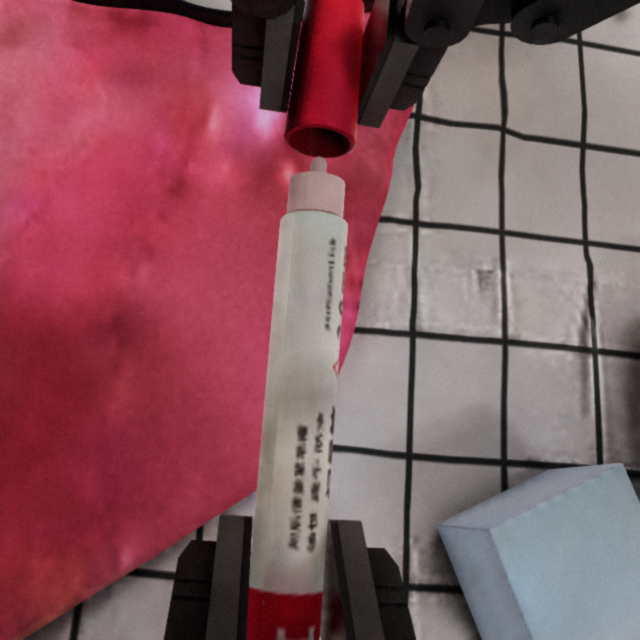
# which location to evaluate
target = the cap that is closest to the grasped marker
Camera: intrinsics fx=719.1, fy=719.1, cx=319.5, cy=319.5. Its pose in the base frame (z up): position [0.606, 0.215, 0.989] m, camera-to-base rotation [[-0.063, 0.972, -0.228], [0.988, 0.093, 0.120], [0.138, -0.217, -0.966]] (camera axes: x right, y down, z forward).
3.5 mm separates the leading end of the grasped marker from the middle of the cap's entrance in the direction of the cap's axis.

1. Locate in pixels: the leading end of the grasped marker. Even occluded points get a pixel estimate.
[319, 157]
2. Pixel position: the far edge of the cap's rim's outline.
[318, 156]
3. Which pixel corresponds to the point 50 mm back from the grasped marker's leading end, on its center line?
[302, 377]
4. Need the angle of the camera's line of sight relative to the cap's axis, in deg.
63°
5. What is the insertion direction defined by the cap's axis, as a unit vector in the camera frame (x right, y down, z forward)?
[0.10, -0.97, 0.23]
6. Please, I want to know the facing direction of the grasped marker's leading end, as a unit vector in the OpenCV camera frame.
[0.07, -0.98, 0.19]
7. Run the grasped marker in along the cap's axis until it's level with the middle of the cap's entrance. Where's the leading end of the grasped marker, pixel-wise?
[320, 142]
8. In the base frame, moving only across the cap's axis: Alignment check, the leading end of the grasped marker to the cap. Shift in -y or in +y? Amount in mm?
0 mm
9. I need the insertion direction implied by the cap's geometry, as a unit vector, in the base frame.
[-1.00, 0.04, 0.00]
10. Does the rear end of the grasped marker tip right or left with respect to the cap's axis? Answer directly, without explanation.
Right
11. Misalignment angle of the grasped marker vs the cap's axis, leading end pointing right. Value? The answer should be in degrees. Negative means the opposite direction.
-2
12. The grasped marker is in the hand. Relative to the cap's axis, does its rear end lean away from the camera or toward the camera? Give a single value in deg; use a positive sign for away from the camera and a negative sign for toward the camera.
2
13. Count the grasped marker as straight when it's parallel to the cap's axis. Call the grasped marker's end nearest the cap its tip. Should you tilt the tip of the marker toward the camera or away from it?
away
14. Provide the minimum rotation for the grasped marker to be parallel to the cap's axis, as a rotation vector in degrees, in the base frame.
[0, -2, -2]
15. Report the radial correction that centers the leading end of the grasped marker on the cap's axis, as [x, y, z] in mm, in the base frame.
[0.0, -0.3, -0.1]
